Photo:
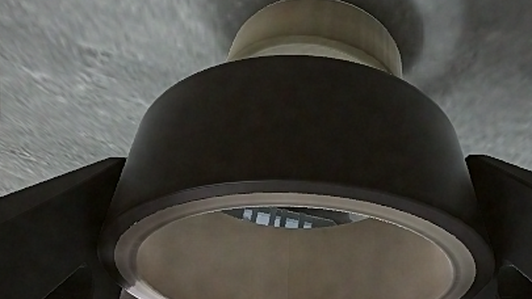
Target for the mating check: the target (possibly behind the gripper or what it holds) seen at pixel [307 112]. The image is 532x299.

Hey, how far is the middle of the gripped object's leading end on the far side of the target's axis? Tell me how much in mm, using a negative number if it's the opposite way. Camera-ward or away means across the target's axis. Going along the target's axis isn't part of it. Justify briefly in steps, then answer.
Leading end at [295, 169], target at [307, 112]
Gap along the axis ≈ 10.8 mm
Pushed straight on, it lands at [302, 118]
Its miss has a component of 7.1 px to the far side
Scale that way ≈ 3.87 px/mm
Offset = 7.1 / 3.87 = 1.8 mm
So: 1.8

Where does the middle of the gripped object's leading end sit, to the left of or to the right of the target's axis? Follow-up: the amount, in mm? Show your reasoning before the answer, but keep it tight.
Leading end at [295, 169], target at [307, 112]
Gap along the axis ≈ 10.8 mm
Pushed straight on, it lands at [302, 118]
Its miss has a component of 3.7 px left
Scale that way ≈ 5.78 px/mm
Offset = 3.7 / 5.78 = 0.6 mm
So: left, 0.6 mm

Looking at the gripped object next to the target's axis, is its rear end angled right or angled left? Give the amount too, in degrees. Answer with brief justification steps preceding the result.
Leading end at [295, 169]
10 mm back along its center line: [293, 230]
If it were straight, that would be at [285, 229]
The difference has a component of 7.5 px right
At about 7.17 px/mm, that's 7.5 / 7.17 = 1.0 mm
Its rear end leans asin(1.0 / 10) = 6° that way, so its leading end points left
So: right, 6 degrees

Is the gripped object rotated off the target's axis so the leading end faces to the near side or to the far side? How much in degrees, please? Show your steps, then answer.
If it were straight, the gripped object would be seen about 55° from end-on
It's seen about 57° from end-on
Its rear end leans 57 - 55 = 2° to the far side, so its leading end points to the near side
So: near side, 2 degrees
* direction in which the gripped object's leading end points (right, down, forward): [0.05, -0.71, 0.71]
